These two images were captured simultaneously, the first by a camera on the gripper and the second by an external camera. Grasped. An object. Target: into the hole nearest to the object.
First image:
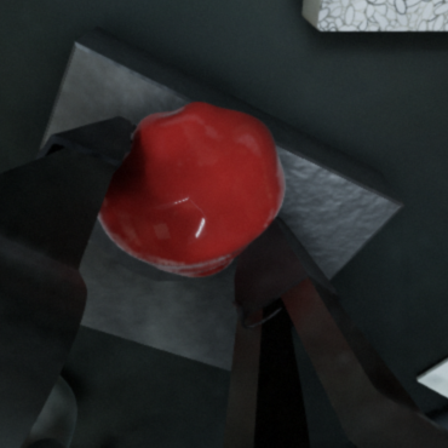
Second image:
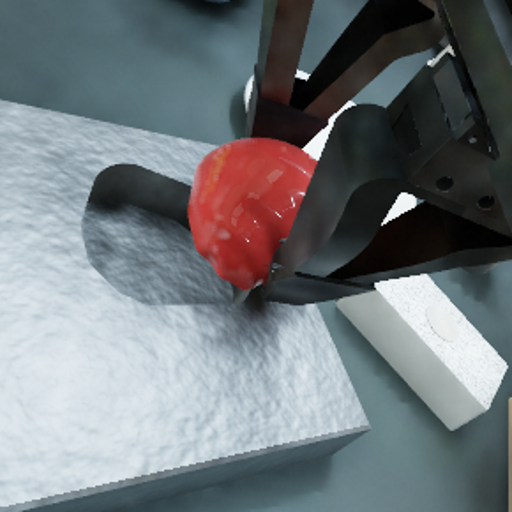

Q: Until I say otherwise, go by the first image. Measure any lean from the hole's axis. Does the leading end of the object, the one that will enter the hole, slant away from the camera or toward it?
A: away
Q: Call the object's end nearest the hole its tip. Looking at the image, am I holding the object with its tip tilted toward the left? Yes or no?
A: Yes
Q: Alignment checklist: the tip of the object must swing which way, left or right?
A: right
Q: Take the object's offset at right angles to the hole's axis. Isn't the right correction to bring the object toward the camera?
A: No
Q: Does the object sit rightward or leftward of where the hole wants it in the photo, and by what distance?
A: Rightward, 8.5 mm
